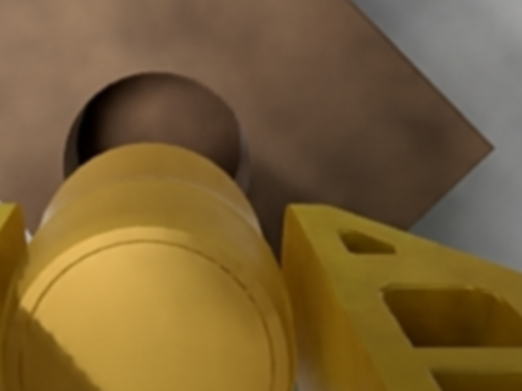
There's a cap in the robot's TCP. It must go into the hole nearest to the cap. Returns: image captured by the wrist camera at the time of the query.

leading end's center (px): [149, 253]
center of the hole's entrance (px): [156, 165]
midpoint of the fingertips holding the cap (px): [149, 233]
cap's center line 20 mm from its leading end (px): [148, 311]
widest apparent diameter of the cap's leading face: 224 px
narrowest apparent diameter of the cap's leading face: 221 px
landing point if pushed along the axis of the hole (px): [155, 197]
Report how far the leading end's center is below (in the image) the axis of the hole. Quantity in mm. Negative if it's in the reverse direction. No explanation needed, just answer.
6.2
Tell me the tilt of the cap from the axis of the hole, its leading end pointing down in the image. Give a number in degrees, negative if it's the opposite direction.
-1
